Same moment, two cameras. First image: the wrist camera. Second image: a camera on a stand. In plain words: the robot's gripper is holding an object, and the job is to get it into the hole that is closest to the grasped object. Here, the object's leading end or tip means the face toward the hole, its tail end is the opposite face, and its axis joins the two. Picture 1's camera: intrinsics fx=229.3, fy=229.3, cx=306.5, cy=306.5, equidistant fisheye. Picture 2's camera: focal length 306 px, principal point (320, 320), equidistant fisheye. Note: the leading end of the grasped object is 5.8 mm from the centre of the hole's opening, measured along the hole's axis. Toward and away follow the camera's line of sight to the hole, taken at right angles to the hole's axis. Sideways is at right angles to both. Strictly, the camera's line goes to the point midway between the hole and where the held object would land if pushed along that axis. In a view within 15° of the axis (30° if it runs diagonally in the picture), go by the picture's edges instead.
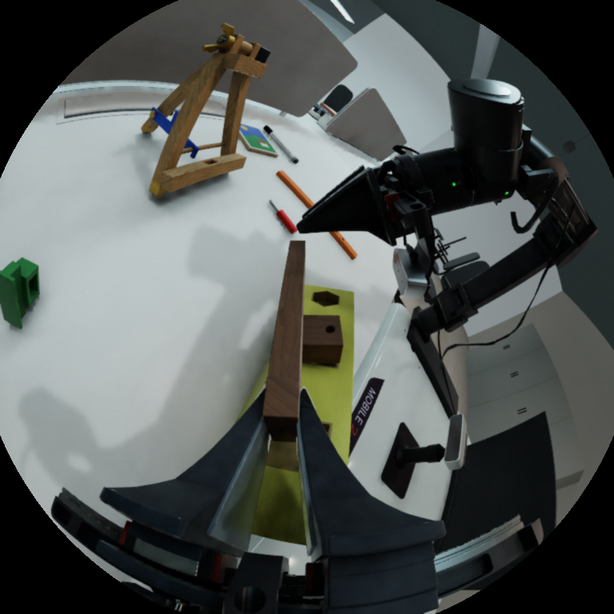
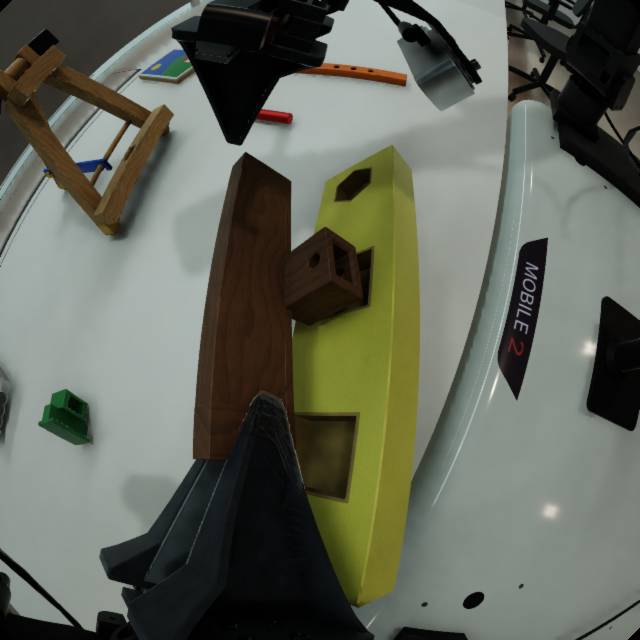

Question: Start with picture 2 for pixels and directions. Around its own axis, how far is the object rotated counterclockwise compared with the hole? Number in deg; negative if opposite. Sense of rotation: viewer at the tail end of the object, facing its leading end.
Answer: 9
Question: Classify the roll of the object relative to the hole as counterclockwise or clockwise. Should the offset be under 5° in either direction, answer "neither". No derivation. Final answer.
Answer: Counterclockwise
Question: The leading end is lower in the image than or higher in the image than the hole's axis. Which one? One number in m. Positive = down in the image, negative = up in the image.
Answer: 0.003
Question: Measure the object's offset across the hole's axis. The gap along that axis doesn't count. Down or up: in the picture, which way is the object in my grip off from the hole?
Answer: down
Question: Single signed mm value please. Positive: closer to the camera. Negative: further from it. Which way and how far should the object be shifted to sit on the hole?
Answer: -4
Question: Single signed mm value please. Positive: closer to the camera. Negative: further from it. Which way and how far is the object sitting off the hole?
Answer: 4
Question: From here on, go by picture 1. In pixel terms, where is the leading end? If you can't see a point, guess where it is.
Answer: (316, 347)
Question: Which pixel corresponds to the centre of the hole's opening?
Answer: (315, 349)
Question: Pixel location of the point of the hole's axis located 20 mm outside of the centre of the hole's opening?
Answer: (318, 328)
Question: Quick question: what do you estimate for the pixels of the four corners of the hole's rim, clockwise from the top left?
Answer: (296, 332), (339, 339), (336, 367), (288, 359)
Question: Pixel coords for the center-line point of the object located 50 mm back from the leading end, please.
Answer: (320, 292)
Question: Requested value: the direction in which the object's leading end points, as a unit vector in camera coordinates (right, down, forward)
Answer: [-0.01, 0.76, 0.65]
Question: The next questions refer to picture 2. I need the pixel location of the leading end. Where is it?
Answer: (332, 286)
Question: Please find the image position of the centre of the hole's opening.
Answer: (339, 285)
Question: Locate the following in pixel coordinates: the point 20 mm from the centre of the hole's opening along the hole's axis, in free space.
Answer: (311, 263)
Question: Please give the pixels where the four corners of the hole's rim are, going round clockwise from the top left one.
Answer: (317, 270), (371, 248), (367, 304), (308, 321)
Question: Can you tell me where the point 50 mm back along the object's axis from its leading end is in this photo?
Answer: (239, 239)
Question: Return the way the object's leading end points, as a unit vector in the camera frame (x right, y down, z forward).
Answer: [0.70, 0.29, 0.65]
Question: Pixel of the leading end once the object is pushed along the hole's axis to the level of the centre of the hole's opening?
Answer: (340, 292)
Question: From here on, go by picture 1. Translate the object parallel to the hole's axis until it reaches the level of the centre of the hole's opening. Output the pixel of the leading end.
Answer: (315, 353)
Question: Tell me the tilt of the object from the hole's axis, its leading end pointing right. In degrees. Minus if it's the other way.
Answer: 3
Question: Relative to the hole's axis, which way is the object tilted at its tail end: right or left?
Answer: Left
